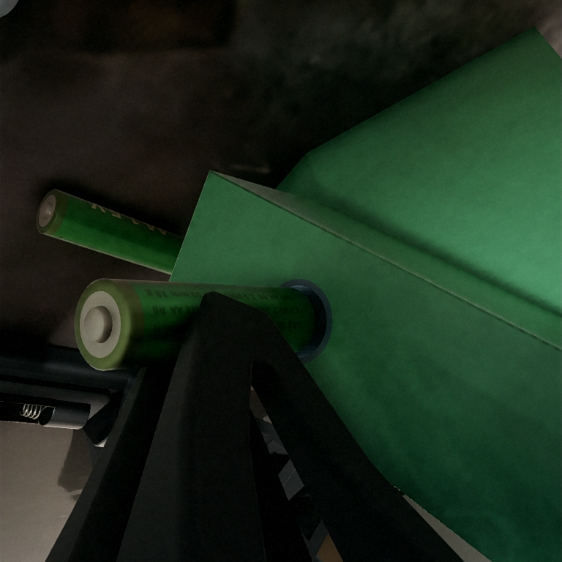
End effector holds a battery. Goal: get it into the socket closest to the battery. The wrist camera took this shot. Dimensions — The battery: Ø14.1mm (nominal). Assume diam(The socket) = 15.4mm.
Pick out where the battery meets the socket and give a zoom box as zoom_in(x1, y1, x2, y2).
zoom_in(50, 210, 380, 540)
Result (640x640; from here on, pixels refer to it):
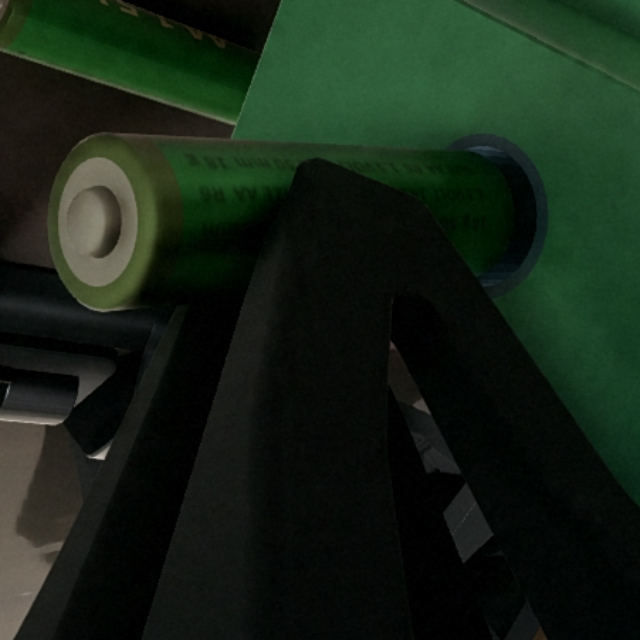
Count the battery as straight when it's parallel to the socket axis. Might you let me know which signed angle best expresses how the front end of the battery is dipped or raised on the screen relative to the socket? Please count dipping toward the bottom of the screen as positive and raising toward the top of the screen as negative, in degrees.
-2°
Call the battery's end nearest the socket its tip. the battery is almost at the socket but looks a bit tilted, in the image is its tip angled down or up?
its tip is angled up.
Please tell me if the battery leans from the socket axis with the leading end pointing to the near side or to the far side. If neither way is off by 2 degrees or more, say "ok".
ok
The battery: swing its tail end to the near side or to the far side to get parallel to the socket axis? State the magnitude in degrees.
1 degree to the far side
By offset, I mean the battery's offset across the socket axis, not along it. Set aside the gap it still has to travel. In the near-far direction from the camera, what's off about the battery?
It's too far from the camera.
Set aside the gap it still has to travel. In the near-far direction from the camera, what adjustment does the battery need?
Move it nearer the camera.
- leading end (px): (465, 214)
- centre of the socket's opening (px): (479, 216)
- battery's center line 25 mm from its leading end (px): (308, 217)
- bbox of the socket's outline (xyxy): [425, 146, 536, 286]
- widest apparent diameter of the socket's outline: 140 px
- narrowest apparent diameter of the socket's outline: 111 px
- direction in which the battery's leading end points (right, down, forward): [0.61, 0.04, 0.79]
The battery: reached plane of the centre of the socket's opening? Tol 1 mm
yes
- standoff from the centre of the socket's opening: 0.4 mm
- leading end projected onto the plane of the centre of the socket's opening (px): (468, 214)
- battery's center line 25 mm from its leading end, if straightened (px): (304, 208)
